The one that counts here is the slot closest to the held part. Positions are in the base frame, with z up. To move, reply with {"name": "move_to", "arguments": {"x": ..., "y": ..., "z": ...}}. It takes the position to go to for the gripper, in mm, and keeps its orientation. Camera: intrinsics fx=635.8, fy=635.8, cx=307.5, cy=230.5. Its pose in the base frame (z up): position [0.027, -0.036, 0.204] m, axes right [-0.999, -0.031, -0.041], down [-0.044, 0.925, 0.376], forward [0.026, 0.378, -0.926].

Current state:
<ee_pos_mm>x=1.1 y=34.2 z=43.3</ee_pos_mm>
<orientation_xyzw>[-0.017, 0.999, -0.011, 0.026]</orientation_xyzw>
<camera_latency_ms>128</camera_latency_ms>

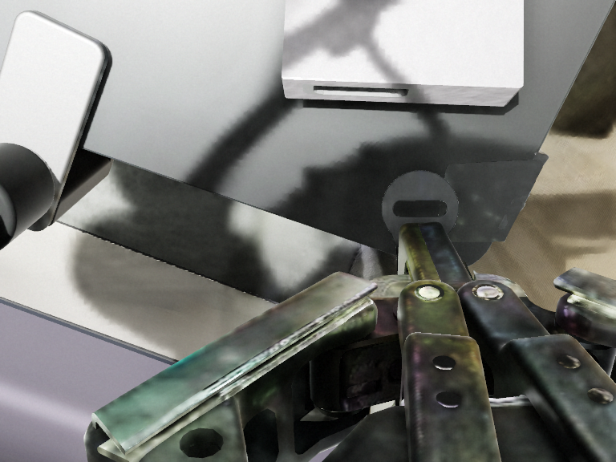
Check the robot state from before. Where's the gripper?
x=1.1 y=34.2 z=43.3
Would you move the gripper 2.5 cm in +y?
{"name": "move_to", "arguments": {"x": 1.1, "y": 59.2, "z": 43.3}}
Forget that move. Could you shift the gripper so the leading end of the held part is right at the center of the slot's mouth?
{"name": "move_to", "arguments": {"x": 18.5, "y": 14.6, "z": 35.8}}
